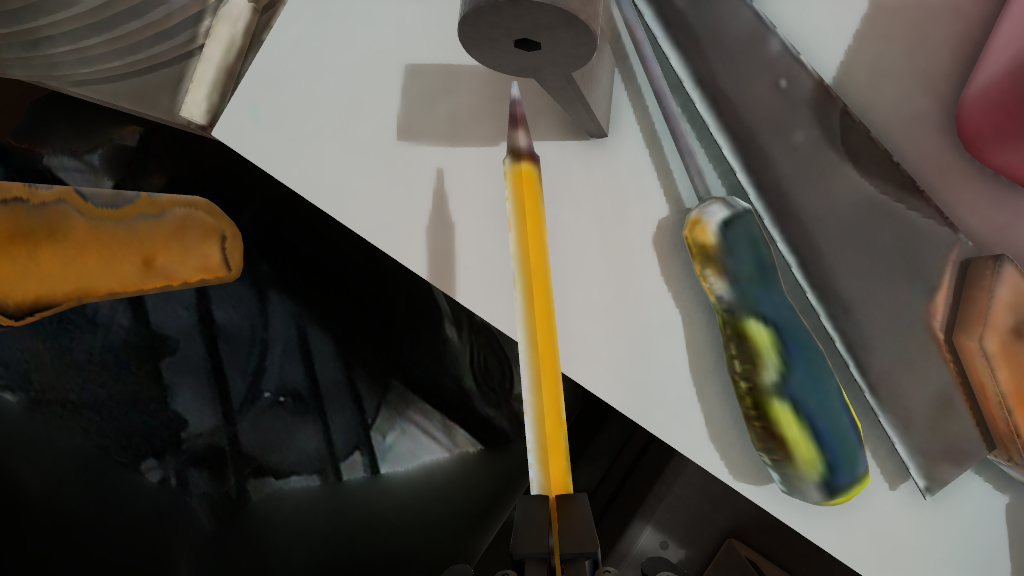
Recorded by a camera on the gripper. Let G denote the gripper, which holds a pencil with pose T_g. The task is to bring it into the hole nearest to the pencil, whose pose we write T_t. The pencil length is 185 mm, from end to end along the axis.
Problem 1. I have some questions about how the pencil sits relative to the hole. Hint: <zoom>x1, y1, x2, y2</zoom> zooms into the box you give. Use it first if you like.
<zoom>450, 10, 620, 180</zoom>
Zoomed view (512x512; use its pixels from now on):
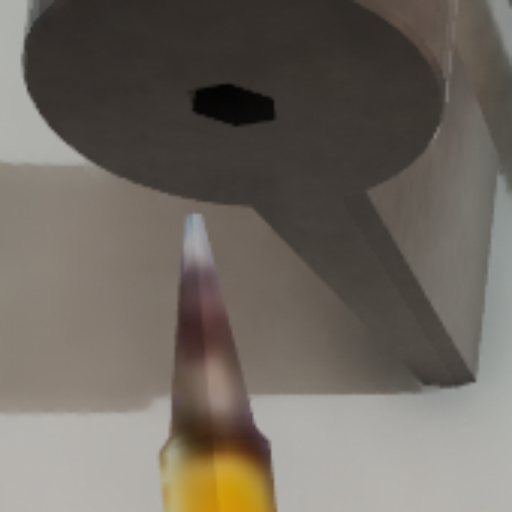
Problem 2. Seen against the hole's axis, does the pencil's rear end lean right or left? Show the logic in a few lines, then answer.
Leading end at x=192, y=217
20 mm back along its center line: x=211, y=416
If it were straight, that would be at x=170, y=429
The difference has a component of 39.2 px right
At about 10.84 px/mm, that's 39.2 / 10.84 = 3.6 mm
Its rear end leans asin(3.6 / 20) = 10° that way, so its leading end points left
Answer: right
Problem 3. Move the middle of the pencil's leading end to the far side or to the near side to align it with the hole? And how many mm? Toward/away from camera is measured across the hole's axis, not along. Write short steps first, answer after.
Leading end at x=192, y=217, hole at x=232, y=105
Gap along the axis ≈ 10.7 mm
Pushed straight in, it lands at x=204, y=105
Its miss has a component of 3.3 px to the far side
Scale that way ≈ 5.91 px/mm
Offset = 3.3 / 5.91 = 0.6 mm
Answer: 0.6 mm to the near side
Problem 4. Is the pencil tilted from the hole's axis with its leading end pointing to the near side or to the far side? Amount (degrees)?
9° to the far side
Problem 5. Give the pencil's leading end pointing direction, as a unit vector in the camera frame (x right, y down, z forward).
[-0.08, -0.98, 0.17]
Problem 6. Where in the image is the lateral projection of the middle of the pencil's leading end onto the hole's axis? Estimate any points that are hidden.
x=220, y=218
